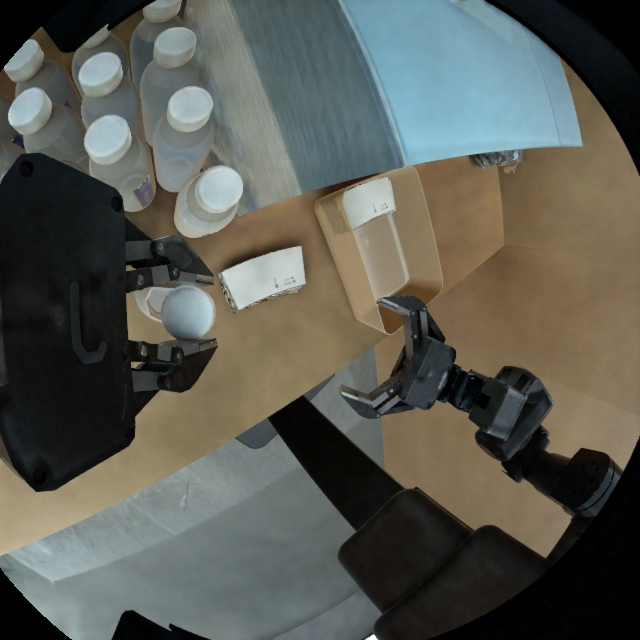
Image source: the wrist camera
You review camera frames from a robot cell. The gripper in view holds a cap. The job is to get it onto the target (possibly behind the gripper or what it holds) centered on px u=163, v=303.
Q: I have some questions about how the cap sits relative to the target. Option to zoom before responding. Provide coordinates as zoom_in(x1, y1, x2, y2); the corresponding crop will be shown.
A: zoom_in(100, 230, 270, 400)
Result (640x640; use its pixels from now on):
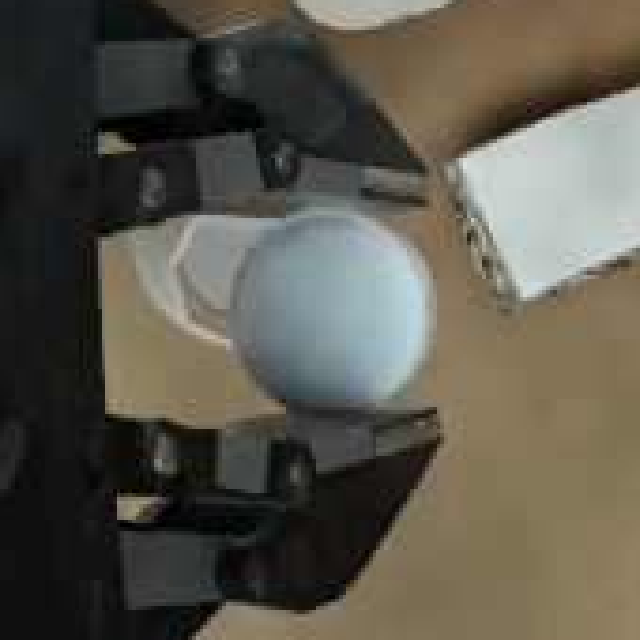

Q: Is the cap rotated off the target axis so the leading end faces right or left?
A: right

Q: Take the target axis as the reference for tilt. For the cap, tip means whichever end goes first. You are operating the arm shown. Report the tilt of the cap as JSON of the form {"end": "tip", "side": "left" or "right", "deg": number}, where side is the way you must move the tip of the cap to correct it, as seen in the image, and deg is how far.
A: {"end": "tip", "side": "left", "deg": 10}

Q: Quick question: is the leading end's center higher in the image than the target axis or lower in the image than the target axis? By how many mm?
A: lower, 4.8 mm

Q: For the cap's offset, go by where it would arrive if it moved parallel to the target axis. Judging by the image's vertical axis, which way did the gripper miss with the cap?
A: Down

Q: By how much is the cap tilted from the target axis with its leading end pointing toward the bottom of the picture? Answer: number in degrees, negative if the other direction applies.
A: +14

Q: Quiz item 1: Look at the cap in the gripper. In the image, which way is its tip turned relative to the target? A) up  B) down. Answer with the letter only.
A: B

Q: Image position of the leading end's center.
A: (340, 312)

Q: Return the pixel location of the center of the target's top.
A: (239, 277)

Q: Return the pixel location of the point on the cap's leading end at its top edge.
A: (333, 213)

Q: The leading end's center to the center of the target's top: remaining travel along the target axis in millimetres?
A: Unclear from nearly end-on: about 12 to 32 mm. A look from the side would settle it.

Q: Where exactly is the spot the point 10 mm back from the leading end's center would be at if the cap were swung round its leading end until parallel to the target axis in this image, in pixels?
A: (345, 326)

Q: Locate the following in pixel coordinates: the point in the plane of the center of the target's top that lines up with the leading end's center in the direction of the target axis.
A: (332, 290)
